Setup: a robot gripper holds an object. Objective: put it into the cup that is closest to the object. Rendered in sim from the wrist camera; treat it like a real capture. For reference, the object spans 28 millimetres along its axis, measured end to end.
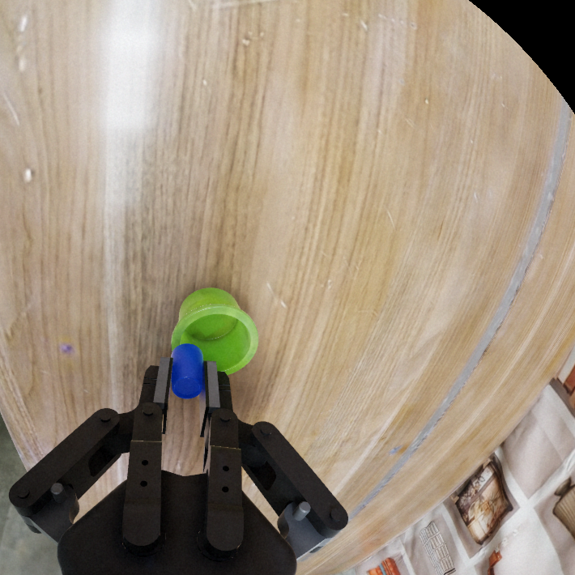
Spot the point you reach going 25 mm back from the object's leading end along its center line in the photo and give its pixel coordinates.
(186, 384)
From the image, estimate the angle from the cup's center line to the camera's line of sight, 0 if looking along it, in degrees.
37 degrees
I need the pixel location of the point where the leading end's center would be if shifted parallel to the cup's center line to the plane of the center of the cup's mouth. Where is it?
(186, 352)
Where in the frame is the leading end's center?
(187, 356)
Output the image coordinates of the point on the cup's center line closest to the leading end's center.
(216, 348)
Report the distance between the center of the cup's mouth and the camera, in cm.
19.6 cm
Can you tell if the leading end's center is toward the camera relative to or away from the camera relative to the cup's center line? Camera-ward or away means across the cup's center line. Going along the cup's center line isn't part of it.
away
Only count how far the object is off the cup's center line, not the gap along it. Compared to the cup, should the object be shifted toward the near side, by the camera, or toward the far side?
Toward the near side, 2.6 mm.
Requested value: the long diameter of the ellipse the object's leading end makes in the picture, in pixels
32 px
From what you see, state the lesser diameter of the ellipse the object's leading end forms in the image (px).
25 px
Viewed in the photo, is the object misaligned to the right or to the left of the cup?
Left
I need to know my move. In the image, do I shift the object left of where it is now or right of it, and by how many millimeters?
Right of it, 17.4 mm
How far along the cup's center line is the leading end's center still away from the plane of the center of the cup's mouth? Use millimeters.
3.4 mm
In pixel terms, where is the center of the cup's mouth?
(215, 345)
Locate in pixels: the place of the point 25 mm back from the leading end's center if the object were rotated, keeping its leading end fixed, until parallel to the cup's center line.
(189, 385)
